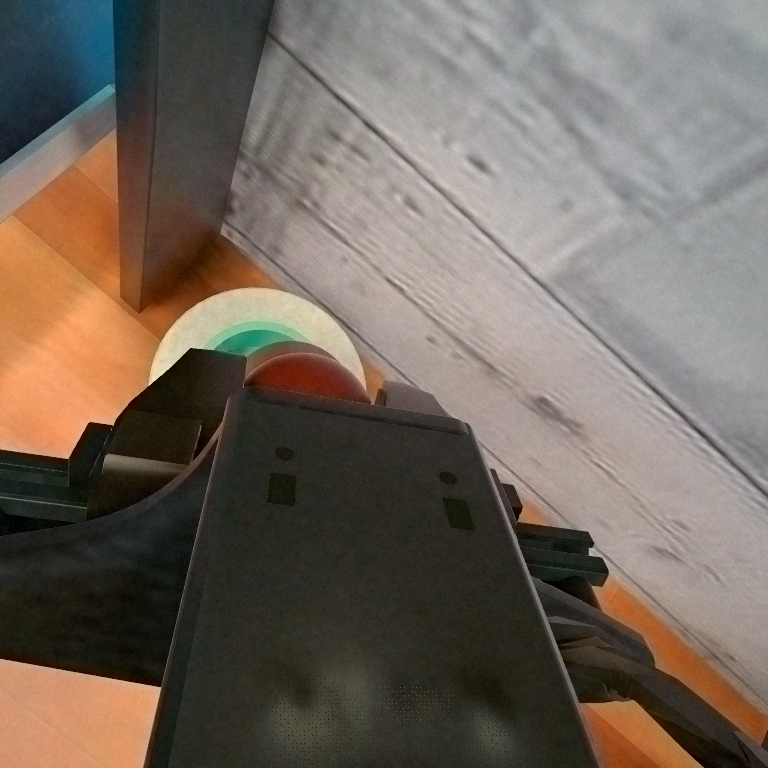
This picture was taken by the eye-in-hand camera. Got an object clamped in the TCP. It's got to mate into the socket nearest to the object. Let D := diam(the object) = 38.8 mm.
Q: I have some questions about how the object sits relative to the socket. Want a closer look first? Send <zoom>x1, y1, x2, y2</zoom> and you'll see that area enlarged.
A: <zoom>120, 250, 450, 580</zoom>
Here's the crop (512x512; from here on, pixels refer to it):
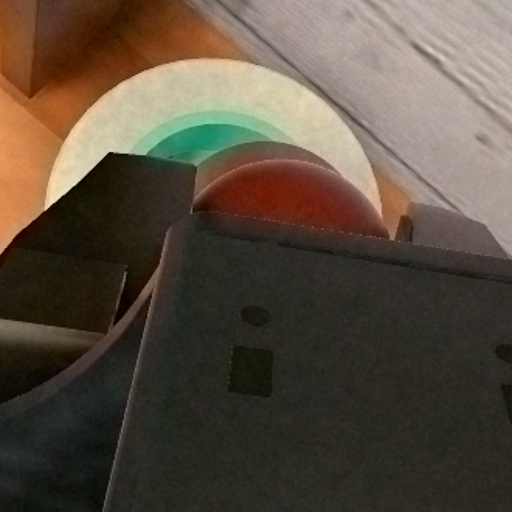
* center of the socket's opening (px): (222, 218)
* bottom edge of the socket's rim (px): (218, 315)
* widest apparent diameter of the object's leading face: 207 px
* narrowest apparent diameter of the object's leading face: 203 px
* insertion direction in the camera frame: [-0.32, 0.19, 0.93]
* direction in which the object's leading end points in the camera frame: [-0.18, -0.04, 0.98]
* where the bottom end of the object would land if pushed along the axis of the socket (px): (244, 261)
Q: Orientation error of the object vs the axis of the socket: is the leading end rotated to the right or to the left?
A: right
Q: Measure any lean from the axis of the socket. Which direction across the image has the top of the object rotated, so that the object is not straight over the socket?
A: Left
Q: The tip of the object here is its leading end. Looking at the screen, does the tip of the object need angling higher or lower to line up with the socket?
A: Lower
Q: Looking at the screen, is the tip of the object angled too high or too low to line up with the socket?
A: Too high
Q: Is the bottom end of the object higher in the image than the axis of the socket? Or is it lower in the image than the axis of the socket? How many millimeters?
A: 8.9 mm lower
